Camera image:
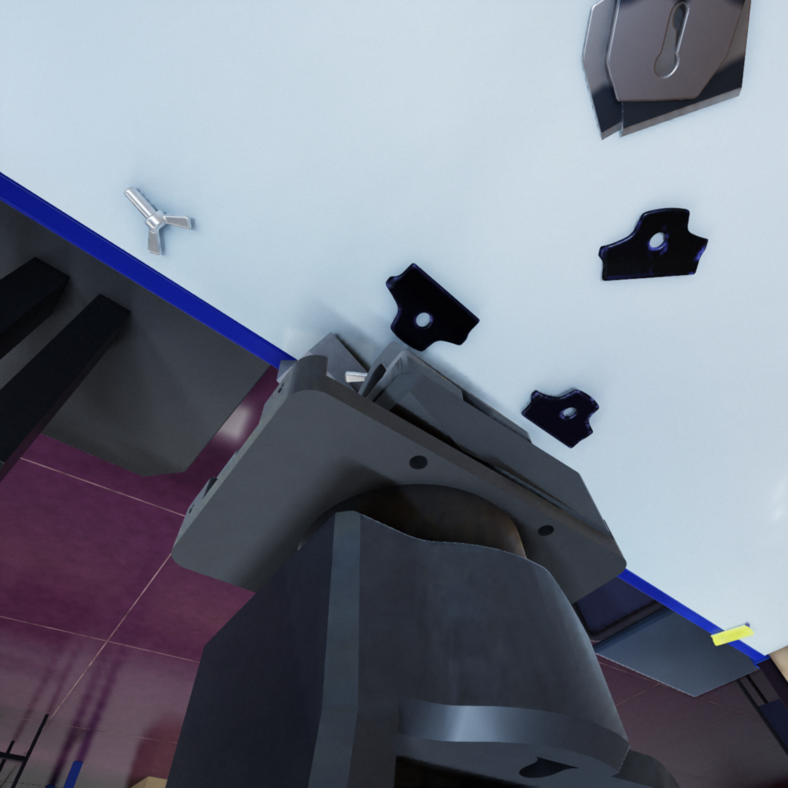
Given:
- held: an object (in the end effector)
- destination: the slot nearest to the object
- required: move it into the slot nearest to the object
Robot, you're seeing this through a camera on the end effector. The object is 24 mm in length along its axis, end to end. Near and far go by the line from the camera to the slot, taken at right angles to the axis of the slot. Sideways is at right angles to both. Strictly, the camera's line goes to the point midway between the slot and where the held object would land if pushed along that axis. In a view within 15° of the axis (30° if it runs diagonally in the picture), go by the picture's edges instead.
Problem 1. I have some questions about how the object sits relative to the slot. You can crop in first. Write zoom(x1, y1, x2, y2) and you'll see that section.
zoom(300, 320, 420, 440)
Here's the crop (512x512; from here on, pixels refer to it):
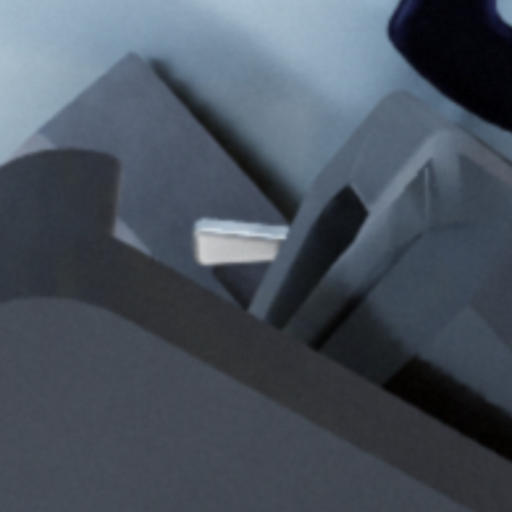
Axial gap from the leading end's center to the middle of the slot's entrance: 0.3 cm
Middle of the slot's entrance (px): (303, 334)
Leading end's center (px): (271, 308)
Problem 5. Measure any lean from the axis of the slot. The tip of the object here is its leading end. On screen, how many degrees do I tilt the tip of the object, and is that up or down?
7°, up
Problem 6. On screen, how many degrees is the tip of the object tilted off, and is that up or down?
7°, down
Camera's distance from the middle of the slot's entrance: 21.8 cm
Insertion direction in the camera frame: [-0.65, 0.45, 0.61]
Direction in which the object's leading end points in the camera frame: [-0.60, 0.55, 0.58]
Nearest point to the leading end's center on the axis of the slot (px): (319, 323)
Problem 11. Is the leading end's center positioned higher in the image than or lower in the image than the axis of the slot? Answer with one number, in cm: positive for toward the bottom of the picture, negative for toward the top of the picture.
-0.4
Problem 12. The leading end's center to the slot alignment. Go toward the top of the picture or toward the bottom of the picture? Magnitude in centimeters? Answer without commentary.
0.4 cm down
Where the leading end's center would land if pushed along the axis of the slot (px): (255, 319)
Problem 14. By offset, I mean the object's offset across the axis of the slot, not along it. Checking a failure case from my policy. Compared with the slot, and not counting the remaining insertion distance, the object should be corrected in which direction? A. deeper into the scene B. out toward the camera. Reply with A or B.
A
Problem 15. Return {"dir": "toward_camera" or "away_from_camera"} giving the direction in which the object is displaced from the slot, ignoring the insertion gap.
{"dir": "toward_camera"}
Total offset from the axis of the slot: 0.6 cm
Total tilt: 7°
